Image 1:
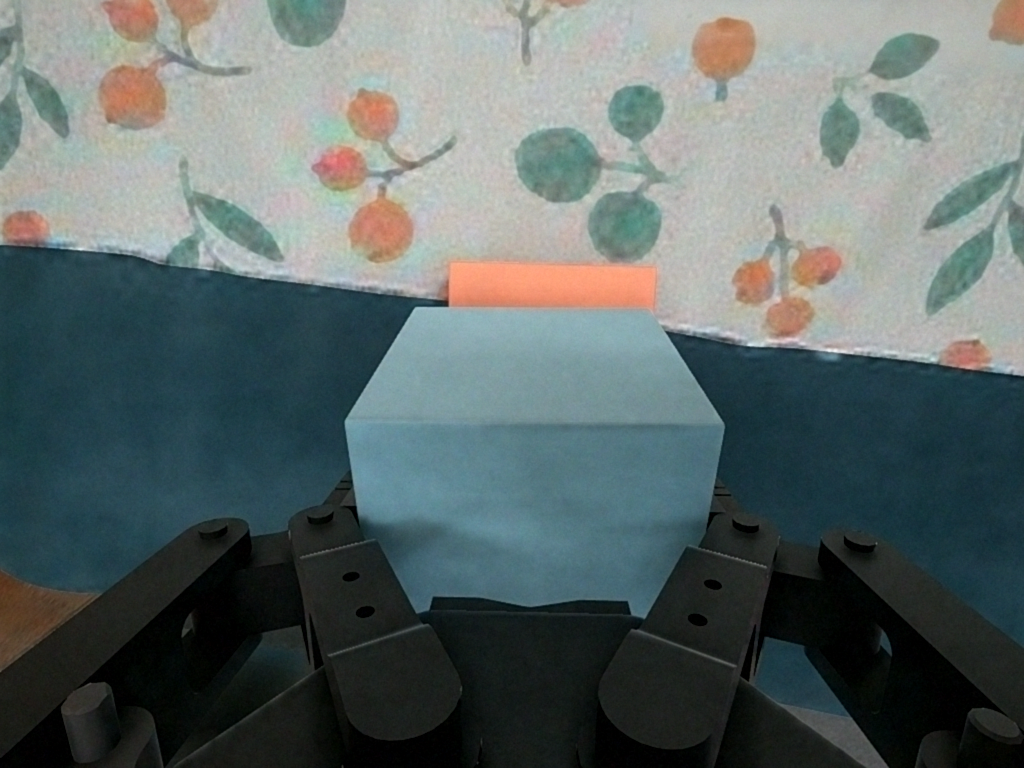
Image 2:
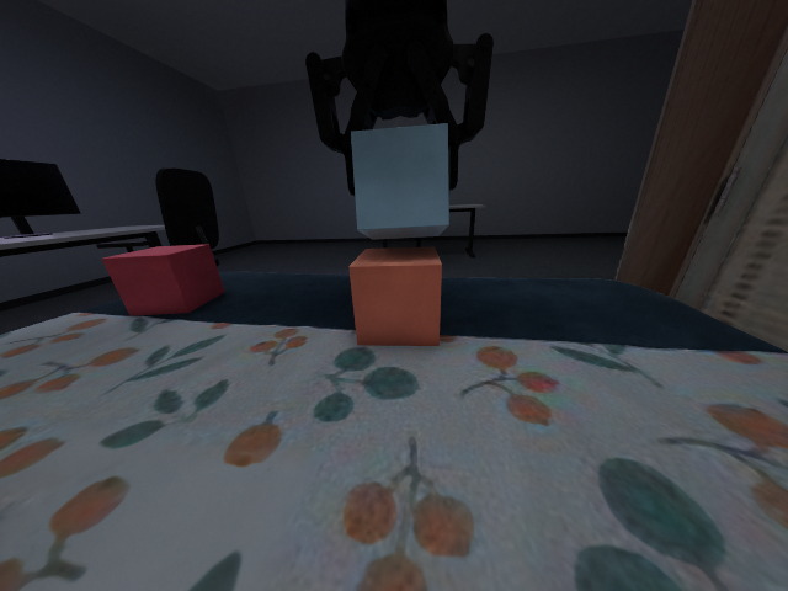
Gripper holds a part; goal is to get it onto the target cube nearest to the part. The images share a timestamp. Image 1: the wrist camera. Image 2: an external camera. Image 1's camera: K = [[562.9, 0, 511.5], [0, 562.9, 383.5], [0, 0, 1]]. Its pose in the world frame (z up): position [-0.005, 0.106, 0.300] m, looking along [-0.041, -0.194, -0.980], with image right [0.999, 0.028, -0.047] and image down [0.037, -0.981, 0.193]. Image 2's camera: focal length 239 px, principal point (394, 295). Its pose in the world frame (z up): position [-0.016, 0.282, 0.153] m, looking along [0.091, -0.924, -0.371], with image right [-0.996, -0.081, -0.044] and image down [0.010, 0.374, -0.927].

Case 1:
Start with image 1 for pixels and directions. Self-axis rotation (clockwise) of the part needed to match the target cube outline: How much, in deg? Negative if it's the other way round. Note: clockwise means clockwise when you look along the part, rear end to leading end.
+1

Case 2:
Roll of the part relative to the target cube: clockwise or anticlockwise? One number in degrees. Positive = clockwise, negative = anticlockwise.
-1
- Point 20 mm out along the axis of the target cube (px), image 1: (549, 376)
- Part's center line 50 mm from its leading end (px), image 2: (401, 174)

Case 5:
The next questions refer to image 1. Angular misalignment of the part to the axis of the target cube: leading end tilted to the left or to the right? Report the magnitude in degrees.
Left, 1°
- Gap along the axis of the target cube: 16.2 mm
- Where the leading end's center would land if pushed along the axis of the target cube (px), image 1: (531, 400)
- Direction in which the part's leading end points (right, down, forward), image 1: [0.03, -0.43, 0.90]
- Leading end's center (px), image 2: (403, 233)
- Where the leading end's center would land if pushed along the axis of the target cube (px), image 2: (404, 251)
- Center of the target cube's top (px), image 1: (548, 366)
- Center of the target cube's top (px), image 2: (397, 254)
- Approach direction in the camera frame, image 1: [0.05, -0.19, 0.98]

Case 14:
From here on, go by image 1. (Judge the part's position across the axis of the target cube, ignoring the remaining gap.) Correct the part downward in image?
No

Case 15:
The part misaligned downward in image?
Yes

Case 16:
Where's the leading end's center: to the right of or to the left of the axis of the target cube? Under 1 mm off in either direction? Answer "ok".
Left

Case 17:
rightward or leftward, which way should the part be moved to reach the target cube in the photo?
rightward

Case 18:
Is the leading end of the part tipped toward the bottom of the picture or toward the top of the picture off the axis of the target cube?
Up

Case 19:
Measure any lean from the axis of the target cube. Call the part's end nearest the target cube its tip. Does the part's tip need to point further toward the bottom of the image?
Yes
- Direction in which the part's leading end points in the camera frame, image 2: [0.04, 0.99, 0.13]
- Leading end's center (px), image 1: (530, 411)
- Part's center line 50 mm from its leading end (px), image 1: (529, 510)

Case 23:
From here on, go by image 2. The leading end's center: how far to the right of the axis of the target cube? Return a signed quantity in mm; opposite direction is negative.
+6.3

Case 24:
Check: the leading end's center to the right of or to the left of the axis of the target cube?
Right
